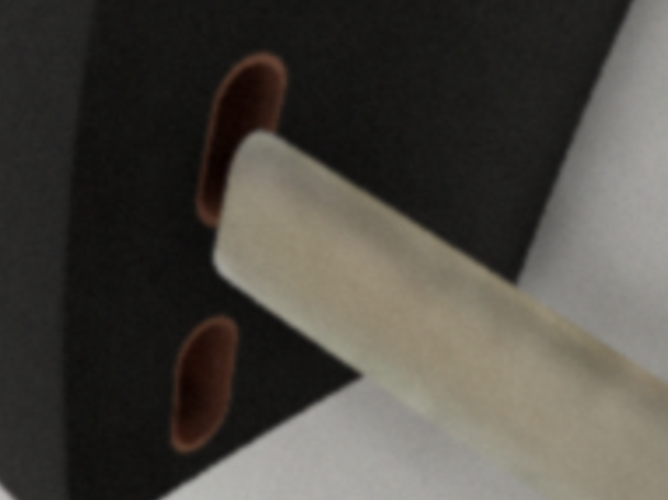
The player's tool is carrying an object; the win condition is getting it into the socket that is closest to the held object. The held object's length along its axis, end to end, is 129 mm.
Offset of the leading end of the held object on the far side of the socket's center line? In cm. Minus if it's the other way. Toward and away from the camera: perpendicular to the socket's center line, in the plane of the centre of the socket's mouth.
-0.59
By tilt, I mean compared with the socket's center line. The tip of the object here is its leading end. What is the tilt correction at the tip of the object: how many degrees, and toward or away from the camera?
3° away from the camera
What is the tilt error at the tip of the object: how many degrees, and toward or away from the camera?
3° toward the camera
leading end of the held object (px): (236,199)
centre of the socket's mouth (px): (240,142)
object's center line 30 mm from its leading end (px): (529,396)
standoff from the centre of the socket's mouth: 0.82 cm
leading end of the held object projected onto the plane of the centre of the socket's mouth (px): (178,158)
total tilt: 3°
